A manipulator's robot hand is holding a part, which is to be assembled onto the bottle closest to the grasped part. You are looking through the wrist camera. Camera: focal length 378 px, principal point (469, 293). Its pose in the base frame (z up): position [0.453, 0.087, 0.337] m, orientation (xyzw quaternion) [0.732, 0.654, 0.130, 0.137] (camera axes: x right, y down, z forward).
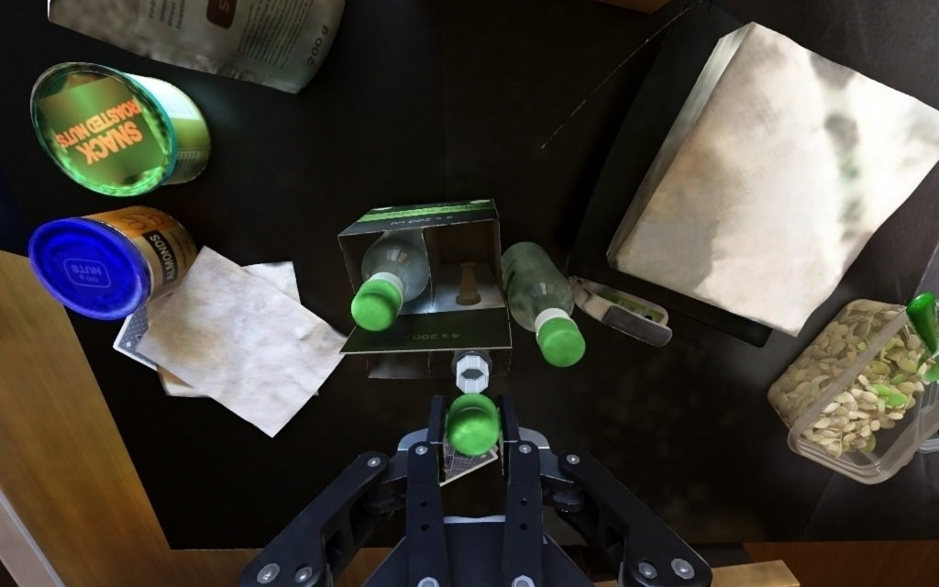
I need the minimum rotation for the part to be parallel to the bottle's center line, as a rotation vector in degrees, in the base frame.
[1, 15, 0]
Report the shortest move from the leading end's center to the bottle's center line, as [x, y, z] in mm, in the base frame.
[1.8, 0.1, 0.0]
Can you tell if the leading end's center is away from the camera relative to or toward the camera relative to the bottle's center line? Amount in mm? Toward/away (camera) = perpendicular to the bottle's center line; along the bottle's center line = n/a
1.8 mm toward
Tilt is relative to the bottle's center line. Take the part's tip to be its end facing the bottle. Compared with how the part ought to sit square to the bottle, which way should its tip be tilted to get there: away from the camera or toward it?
Toward it
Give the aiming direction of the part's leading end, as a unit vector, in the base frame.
[0.27, -0.02, -0.96]
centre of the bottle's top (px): (472, 380)
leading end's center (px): (473, 416)
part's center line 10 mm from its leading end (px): (473, 425)
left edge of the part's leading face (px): (448, 417)
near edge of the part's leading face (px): (472, 392)
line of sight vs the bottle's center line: 35°
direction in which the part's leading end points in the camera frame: [0.00, -0.11, 0.99]
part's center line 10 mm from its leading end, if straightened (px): (473, 430)
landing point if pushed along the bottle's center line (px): (472, 378)
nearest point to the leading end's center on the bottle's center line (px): (473, 419)
